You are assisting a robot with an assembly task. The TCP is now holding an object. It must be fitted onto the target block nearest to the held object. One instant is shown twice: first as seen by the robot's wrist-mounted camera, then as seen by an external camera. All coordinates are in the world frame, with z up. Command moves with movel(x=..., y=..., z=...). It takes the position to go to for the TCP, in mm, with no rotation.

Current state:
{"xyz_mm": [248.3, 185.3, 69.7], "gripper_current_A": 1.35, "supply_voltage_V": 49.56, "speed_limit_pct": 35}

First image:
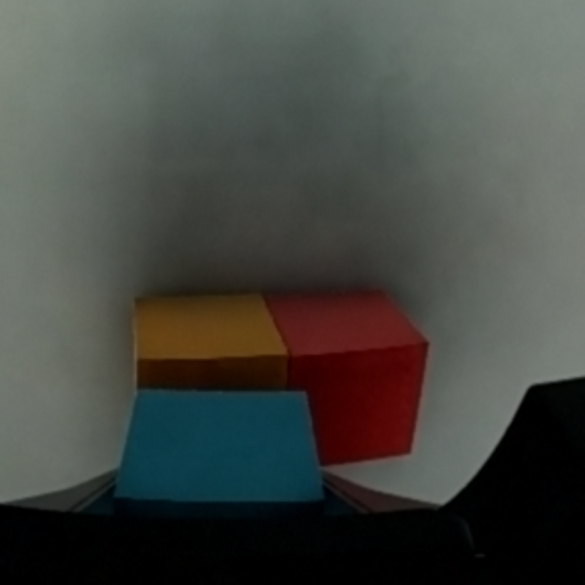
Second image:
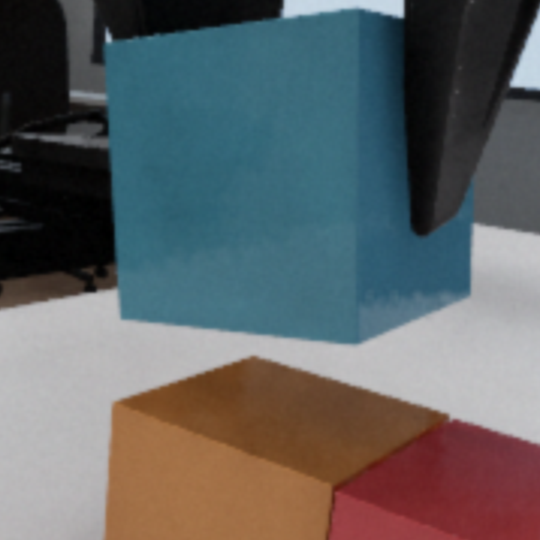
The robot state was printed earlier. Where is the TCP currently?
[248.3, 185.3, 69.7]

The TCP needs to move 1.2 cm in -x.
movel(x=236.3, y=185.3, z=69.7)

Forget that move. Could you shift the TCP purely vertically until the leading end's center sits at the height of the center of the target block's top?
movel(x=248.3, y=185.3, z=53.1)
